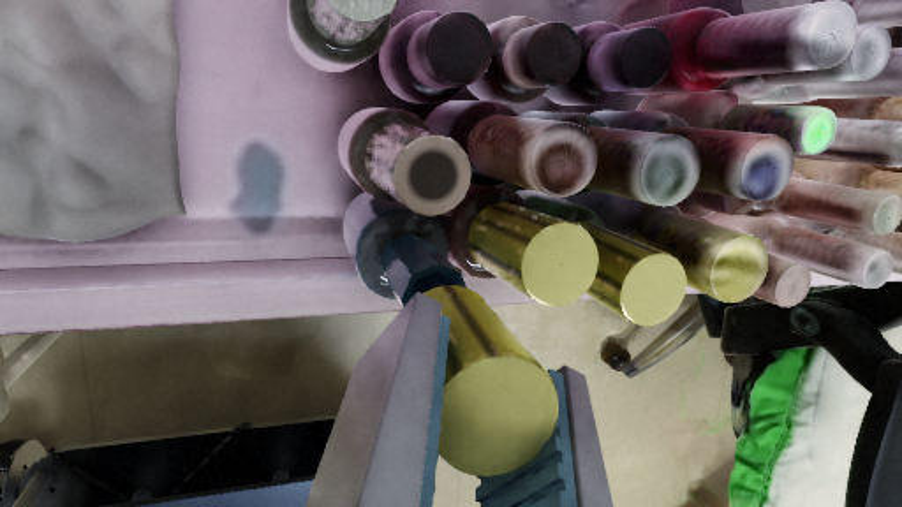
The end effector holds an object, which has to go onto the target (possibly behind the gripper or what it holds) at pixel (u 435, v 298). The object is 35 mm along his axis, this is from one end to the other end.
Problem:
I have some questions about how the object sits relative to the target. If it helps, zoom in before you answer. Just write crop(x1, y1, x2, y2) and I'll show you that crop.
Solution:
crop(330, 160, 620, 450)
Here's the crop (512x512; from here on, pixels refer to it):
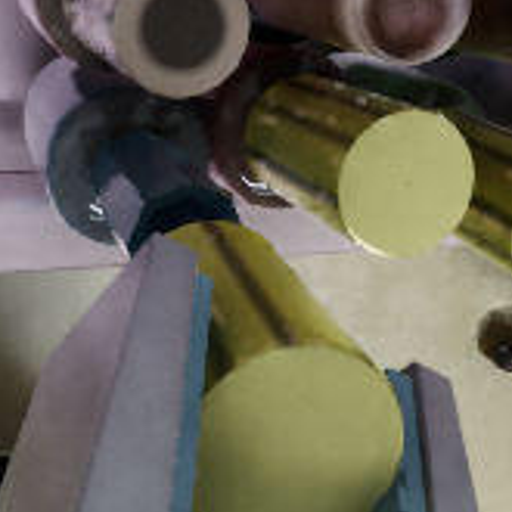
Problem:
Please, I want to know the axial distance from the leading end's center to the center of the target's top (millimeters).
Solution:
11.4
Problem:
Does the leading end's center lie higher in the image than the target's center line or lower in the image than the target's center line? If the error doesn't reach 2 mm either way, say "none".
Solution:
lower
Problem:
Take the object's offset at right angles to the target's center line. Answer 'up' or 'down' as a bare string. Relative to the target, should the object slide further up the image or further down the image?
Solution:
up
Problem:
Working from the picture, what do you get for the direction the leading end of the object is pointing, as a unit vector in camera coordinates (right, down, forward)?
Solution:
[-0.22, -0.24, 0.95]
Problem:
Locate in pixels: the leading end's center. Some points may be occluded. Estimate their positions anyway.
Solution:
(207, 302)
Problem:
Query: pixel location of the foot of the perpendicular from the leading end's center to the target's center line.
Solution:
(211, 275)
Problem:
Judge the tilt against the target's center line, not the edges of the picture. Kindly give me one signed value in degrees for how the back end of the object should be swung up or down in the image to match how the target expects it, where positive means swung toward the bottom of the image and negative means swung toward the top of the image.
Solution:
+2°
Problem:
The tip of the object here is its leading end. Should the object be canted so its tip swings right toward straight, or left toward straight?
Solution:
Left
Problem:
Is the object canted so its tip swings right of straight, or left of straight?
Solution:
Right
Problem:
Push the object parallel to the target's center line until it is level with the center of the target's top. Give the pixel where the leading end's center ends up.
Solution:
(184, 268)
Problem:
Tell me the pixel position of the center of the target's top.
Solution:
(187, 243)
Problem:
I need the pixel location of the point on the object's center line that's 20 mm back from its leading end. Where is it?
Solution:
(249, 376)
